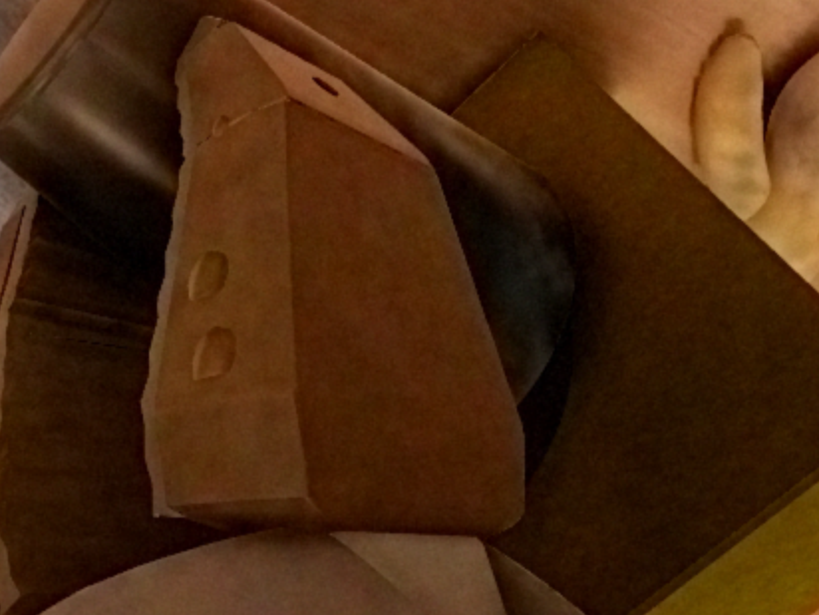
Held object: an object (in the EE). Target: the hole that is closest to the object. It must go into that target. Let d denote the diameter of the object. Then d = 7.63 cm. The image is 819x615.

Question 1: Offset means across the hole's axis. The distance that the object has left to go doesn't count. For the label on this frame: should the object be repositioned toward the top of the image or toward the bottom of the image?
Bottom

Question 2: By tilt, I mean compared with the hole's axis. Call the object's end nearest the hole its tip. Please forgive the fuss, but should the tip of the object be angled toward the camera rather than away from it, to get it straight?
No

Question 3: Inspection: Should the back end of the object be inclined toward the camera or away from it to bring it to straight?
The back end should be inclined 5° toward the camera.

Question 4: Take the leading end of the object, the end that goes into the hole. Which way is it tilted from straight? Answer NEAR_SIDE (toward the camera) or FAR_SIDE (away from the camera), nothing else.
NEAR_SIDE
